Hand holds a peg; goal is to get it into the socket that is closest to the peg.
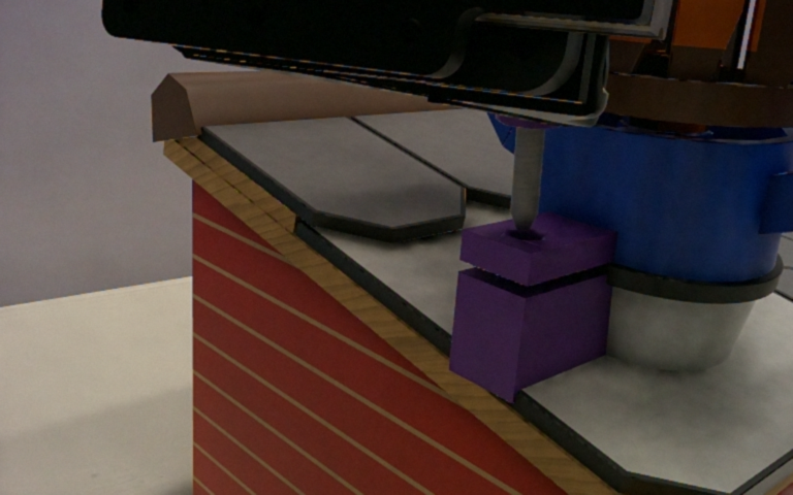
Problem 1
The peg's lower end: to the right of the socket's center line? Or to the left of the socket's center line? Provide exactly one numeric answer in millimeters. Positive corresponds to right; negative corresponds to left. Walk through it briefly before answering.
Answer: Lower end at (522,229), socket at (525,233)
Gap along the axis ≈ 1.7 mm
Pushed straight in, it lands at (521,236)
Its miss has a component of 2.8 px left
Scale that way ≈ 4.57 px/mm
Offset = 2.8 / 4.57 = 0.6 mm
Answer: -0.6

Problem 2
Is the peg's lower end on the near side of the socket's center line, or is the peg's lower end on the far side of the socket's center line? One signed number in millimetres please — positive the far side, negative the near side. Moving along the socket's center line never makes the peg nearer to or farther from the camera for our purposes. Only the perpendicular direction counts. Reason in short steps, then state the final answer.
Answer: Lower end at (522,229), socket at (525,233)
Gap along the axis ≈ 1.7 mm
Pushed straight in, it lands at (521,236)
Its miss has a component of 2.8 px to the near side
Scale that way ≈ 1.25 px/mm
Offset = 2.8 / 1.25 = 2.2 mm
Answer: -2.2

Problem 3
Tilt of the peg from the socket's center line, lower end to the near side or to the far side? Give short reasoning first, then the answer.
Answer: Lower end at (522,229)
20 mm back along its center line: (529,140)
If it were straight, that would be at (533,139)
The difference has a component of 1.1 px to the near side
At about 0.8 px/mm, that's 1.1 / 0.8 = 1.4 mm
Its back end leans asin(1.4 / 20) = 4° that way, so its lower end points to the far side
Answer: Far side
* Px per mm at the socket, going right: 4.5
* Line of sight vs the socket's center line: 74°
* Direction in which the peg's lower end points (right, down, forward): [-0.02, 0.93, 0.36]
